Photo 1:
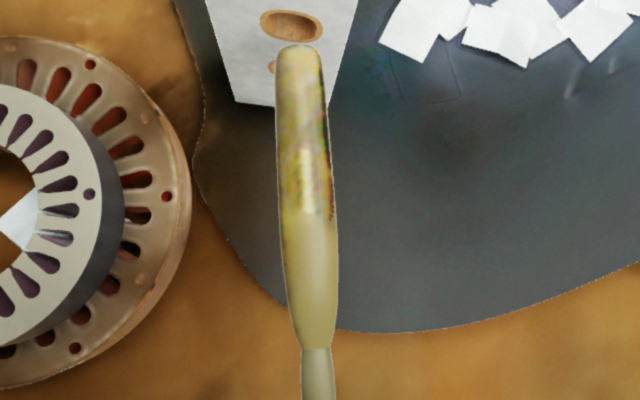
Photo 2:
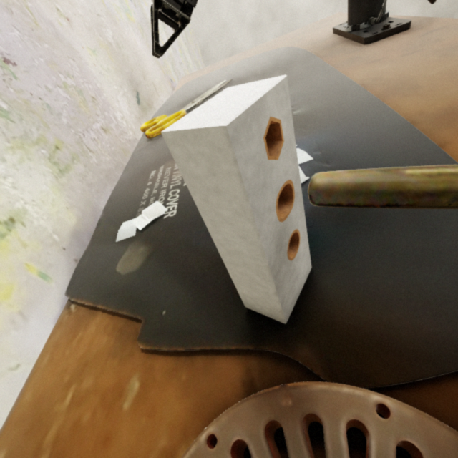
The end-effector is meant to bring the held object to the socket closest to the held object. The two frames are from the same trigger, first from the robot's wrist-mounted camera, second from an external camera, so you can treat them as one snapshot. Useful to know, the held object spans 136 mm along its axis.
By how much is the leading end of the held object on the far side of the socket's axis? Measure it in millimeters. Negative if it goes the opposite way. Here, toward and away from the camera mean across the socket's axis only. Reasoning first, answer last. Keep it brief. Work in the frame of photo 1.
Photo 1: leading end at (297, 51), socket at (291, 27)
Photo 2: leading end at (309, 189), socket at (285, 201)
Let g be the gap along the axis, d the offset away from photo 1's camera, and s the offset to the right in photo 1
s ≈ 2.4 mm
In photo 1 it looks 5.3 mm out along the axis: 0.86 g + 0.52 d - 0.01 s = 5.3
In photo 2 it looks -5.0 mm across the axis (down is positive): 0.79 d - 0.61 s = -5.0
Solving: g = 8.9 mm, d = -4.5 mm
Answer: -4.5
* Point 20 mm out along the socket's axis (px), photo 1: (282, 97)
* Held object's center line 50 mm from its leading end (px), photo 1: (308, 248)
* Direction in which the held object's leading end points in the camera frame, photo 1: [-0.06, -0.99, 0.14]
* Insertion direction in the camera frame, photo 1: [0.10, -0.98, 0.16]
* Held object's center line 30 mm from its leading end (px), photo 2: (413, 187)
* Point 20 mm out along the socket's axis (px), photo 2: (341, 206)
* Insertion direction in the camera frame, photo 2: [-0.80, -0.17, 0.58]
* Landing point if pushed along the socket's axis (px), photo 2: (286, 187)
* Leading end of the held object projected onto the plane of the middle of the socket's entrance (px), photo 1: (301, 19)
